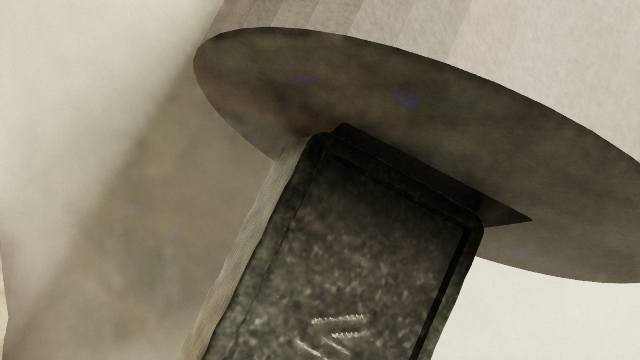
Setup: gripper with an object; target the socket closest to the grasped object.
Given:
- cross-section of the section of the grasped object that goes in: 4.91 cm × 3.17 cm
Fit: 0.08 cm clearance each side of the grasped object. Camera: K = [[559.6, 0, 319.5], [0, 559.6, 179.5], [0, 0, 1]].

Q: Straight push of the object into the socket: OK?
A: No. Tilt the object's back end 4.0° to the near side, pivoting on its leading end. Roll it 7.1° counterclockwise, as seen from its back end. Move the object 8 mm right. Then push it straight in.

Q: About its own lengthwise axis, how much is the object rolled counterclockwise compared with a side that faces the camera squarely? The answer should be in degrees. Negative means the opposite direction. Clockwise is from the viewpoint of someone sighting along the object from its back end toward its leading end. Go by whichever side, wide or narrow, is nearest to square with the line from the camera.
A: -19.7
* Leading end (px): [382, 175]
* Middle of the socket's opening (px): [414, 182]
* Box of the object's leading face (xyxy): [290, 125, 487, 216]
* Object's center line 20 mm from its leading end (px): [349, 247]
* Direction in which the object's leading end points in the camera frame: [0.43, -0.89, 0.15]
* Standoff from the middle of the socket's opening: 2 mm
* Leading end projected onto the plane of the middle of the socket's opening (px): [384, 169]
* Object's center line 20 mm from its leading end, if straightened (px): [350, 246]
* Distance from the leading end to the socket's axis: 8 mm
